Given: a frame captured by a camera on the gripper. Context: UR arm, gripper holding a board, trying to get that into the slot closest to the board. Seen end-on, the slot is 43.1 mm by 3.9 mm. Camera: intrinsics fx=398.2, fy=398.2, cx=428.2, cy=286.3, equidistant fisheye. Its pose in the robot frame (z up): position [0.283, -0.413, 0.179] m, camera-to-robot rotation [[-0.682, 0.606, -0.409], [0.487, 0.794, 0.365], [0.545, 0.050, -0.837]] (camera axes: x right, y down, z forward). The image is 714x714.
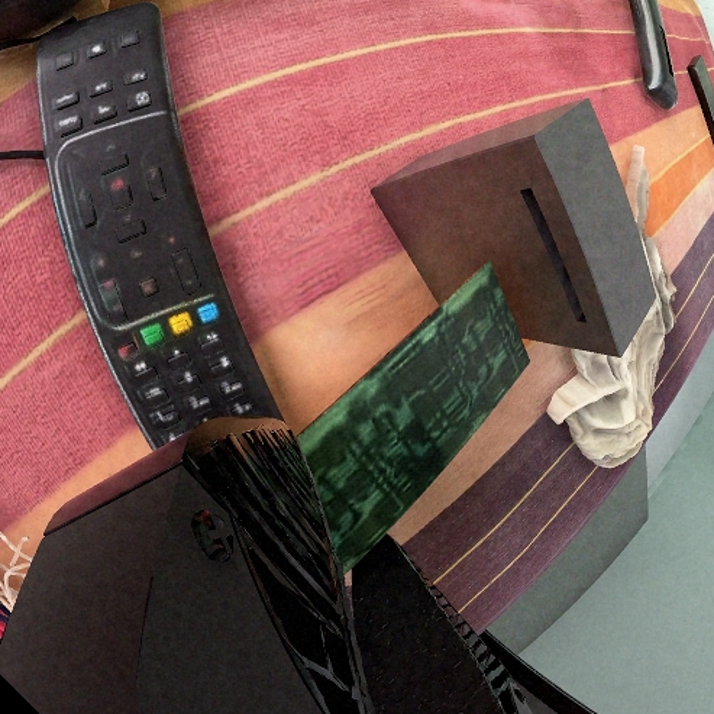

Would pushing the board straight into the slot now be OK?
No. Tilt the board's tail end 8° farther from the camera, pivoting on its leading end. Shift the board 28 mm closer to the camera. Then push it straight in.
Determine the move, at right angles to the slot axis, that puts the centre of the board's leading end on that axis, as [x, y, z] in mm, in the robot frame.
[0.0, -17.0, 22.8]
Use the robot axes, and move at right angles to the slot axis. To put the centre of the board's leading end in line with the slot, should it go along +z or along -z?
+z
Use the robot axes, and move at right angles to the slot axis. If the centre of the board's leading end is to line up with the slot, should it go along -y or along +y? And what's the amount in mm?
-y, 17 mm
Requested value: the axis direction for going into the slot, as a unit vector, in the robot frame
[-1.00, 0.00, 0.00]
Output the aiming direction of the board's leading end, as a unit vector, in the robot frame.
[-0.99, 0.07, -0.13]
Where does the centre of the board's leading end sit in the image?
[511, 314]
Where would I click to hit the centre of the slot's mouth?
[557, 261]
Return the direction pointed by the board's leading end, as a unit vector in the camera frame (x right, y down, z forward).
[0.63, -0.55, 0.54]
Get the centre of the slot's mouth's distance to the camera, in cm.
10.7 cm
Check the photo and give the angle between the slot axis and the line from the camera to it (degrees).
50°
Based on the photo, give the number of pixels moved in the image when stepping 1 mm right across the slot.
3.8
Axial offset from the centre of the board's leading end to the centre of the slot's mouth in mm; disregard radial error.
5 mm
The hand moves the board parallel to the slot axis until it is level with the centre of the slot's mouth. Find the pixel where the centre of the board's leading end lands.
[520, 303]
